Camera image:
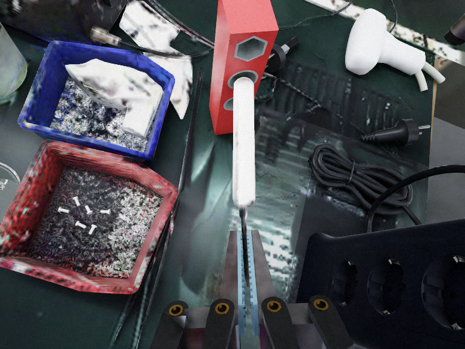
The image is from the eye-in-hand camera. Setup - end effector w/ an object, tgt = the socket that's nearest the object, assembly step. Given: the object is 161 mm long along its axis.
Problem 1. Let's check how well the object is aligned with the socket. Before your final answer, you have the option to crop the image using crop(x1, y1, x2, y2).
crop(200, 50, 310, 160)
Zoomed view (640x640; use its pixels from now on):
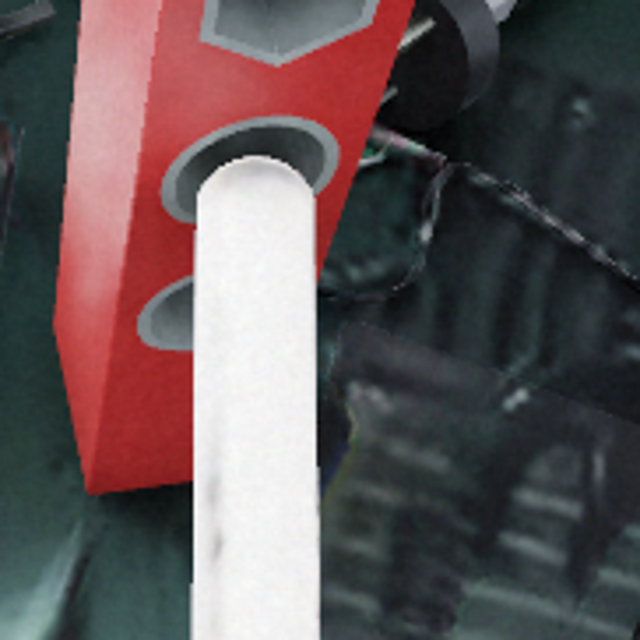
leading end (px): (254, 185)
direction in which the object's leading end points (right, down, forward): [0.00, -0.94, 0.34]
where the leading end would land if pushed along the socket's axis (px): (250, 169)

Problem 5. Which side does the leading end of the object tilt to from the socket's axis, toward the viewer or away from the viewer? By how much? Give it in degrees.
6 deg away
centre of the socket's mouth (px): (249, 175)
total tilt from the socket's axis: 12 deg
